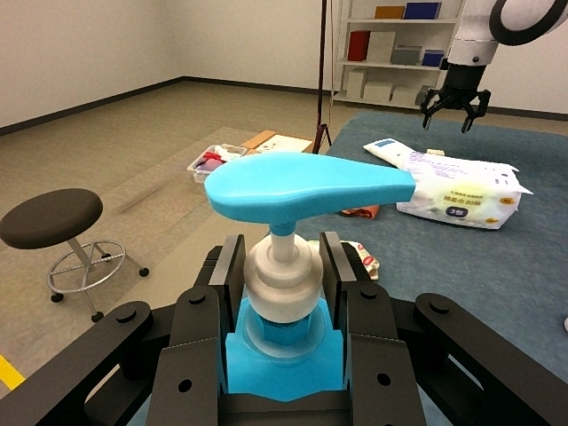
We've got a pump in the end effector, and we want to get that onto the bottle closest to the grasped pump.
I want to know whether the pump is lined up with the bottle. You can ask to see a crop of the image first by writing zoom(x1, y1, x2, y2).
zoom(110, 80, 440, 410)
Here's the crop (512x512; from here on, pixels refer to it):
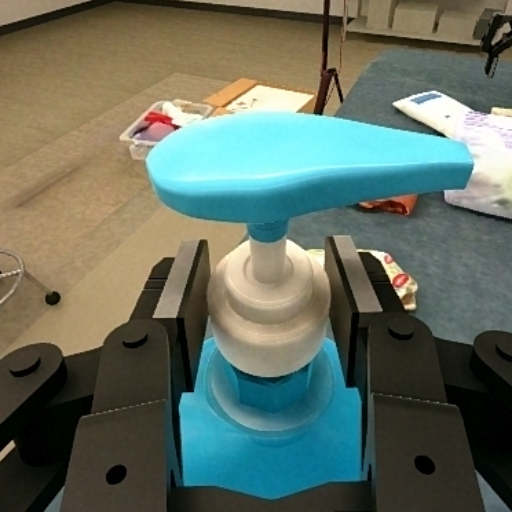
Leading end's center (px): [269, 320]
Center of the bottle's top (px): [269, 343]
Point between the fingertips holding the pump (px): [267, 275]
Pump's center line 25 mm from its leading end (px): [268, 272]
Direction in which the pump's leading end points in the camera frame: [0.01, 0.71, 0.71]
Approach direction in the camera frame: [0.01, 0.79, 0.62]
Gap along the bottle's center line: 0.90 cm
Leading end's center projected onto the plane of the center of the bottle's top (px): [269, 337]
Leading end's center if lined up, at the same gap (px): [268, 326]
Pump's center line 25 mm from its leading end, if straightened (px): [268, 264]
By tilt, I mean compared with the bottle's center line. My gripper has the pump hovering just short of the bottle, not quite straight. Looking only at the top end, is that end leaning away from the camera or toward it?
Toward the camera.
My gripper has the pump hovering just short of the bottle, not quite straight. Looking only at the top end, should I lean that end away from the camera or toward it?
Away from the camera.
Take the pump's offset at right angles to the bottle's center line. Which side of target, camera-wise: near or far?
Far.
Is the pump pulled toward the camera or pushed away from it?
pushed
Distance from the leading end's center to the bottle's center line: 0.23 cm
